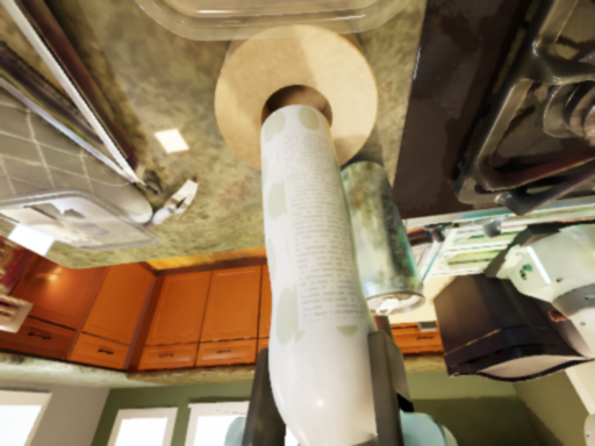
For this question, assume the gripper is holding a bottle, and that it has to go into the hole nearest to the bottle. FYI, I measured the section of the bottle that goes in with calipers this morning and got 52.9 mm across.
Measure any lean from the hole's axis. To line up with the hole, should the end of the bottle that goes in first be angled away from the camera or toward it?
away
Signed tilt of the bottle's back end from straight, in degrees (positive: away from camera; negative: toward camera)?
+5°
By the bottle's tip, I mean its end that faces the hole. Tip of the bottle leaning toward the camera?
Yes
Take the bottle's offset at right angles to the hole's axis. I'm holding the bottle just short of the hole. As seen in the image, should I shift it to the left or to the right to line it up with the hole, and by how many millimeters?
To the right, 2 mm
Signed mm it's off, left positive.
2 mm
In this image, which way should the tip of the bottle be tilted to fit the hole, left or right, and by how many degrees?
Right, 3 degrees
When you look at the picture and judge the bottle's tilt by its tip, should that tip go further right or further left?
The tip should go further right.
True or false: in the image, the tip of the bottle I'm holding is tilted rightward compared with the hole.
False
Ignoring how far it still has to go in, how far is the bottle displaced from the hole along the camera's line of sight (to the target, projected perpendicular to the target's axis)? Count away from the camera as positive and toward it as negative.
+8 mm
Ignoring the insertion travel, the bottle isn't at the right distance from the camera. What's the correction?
Bring it closer to the camera.
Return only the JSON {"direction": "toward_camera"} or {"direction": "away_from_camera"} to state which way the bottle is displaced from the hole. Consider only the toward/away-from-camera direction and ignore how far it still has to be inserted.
{"direction": "away_from_camera"}
